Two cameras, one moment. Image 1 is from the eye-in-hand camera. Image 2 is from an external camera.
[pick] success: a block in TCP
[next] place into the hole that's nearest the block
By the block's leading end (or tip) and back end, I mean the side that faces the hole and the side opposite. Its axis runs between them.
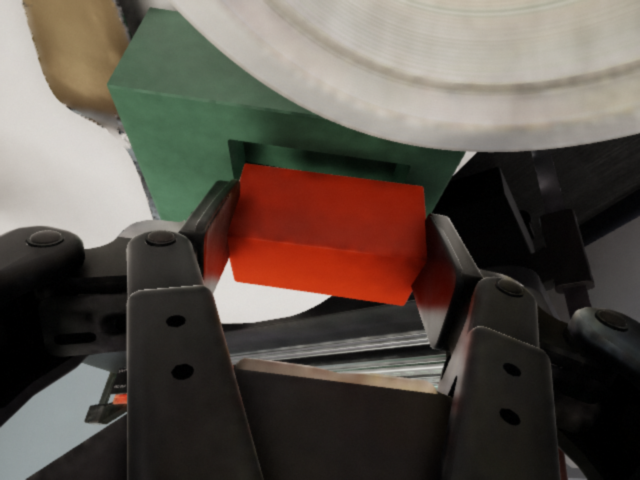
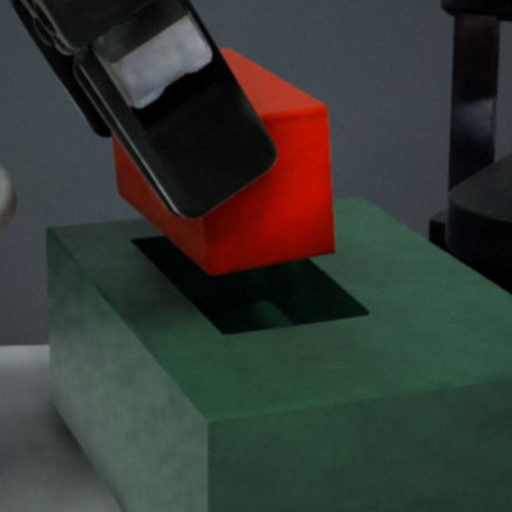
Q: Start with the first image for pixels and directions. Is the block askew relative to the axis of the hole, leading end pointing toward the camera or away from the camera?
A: away
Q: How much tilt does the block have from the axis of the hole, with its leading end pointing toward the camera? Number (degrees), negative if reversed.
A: -4
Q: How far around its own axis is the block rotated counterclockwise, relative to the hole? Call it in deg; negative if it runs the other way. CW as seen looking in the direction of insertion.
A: 1
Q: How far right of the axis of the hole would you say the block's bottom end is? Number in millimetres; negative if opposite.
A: 5.8
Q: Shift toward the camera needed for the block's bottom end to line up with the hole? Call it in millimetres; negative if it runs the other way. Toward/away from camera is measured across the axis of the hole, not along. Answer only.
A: -2.7
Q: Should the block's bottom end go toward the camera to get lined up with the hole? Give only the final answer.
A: no
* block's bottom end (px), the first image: (330, 202)
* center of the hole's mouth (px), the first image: (315, 183)
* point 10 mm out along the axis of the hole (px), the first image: (312, 205)
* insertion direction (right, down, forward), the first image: [0.10, -0.85, 0.52]
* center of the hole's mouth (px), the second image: (249, 274)
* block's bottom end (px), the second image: (226, 223)
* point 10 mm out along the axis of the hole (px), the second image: (249, 227)
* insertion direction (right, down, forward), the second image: [-0.01, 0.95, 0.30]
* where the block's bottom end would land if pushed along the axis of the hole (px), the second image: (226, 267)
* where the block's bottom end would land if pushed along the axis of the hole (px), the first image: (332, 180)
